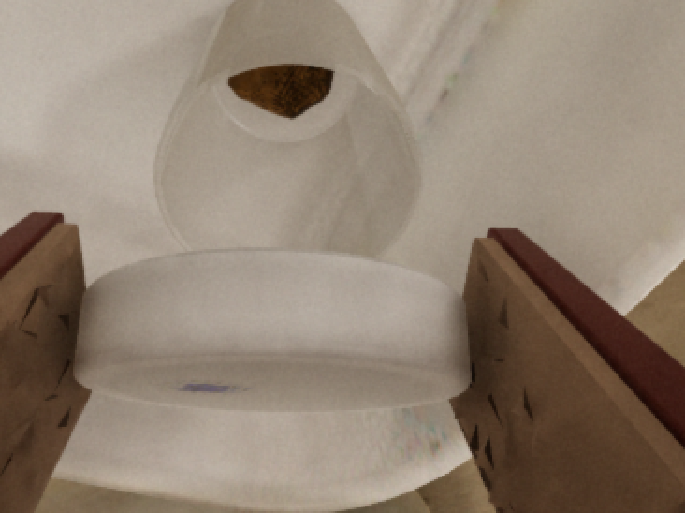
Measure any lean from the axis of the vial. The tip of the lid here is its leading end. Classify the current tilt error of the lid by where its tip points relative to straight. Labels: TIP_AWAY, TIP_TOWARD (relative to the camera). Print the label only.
TIP_TOWARD
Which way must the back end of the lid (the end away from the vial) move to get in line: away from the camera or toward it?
Toward it
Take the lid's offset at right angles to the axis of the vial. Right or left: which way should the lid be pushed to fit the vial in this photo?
It should be pushed to the right.
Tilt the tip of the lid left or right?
Left
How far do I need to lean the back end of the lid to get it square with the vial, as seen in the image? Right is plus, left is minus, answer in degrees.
1.9°
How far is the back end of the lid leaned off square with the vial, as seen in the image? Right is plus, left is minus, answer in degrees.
-1.9°
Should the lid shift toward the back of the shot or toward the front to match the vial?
Toward the front
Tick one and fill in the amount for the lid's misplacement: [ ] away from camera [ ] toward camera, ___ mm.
Away from camera, 3.9 mm
